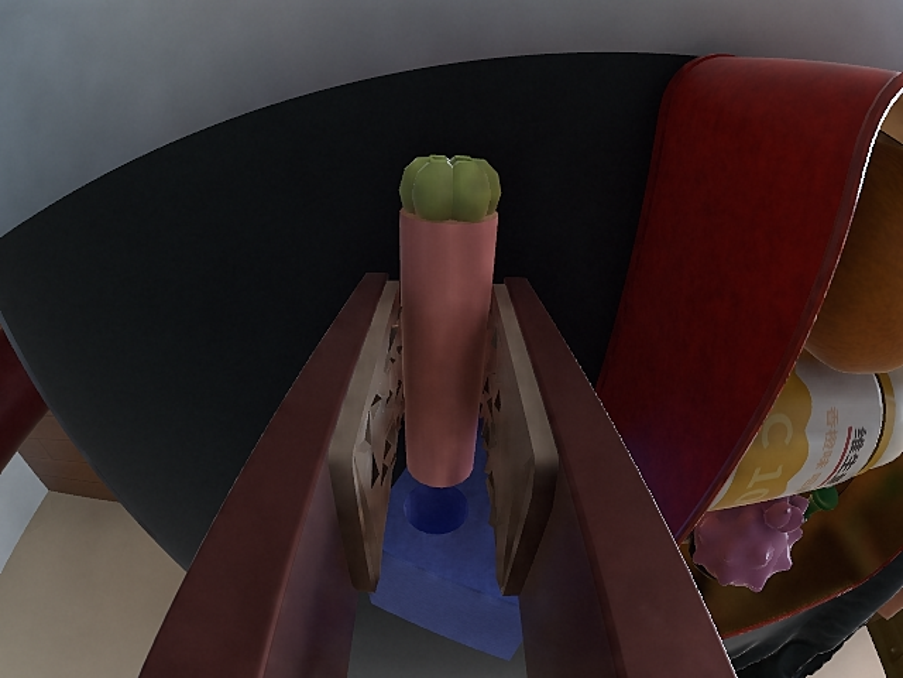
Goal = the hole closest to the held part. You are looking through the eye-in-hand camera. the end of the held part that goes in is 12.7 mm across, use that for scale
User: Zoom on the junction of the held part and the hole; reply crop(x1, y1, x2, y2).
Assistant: crop(260, 250, 620, 610)
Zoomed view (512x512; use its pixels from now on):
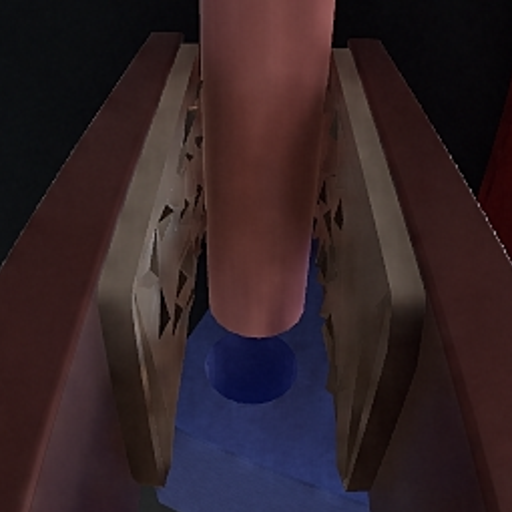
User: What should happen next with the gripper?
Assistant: Tilt the held part's back end 3 degrees nearer to the camera, pivoting on its leading end. Shift the held part 0.5 mm further from the camera. Then push it straight in.
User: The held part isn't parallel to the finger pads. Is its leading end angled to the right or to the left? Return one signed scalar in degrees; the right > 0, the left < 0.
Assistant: 0
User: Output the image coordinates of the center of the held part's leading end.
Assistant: (256, 309)
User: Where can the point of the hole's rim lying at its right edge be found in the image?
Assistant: (298, 367)
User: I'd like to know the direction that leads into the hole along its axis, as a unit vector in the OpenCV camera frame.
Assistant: [-0.05, 0.84, 0.54]
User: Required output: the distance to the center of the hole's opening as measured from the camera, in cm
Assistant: 9.5 cm
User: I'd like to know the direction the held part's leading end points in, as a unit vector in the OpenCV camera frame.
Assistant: [-0.04, 0.86, 0.50]
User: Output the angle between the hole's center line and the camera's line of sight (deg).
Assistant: 35 degrees
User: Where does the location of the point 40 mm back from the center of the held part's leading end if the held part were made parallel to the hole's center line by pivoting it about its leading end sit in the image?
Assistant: (270, 31)
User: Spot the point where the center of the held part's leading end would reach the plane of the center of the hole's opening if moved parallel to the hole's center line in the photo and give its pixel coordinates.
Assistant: (253, 368)
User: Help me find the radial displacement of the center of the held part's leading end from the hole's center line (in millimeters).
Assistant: 0.6 mm
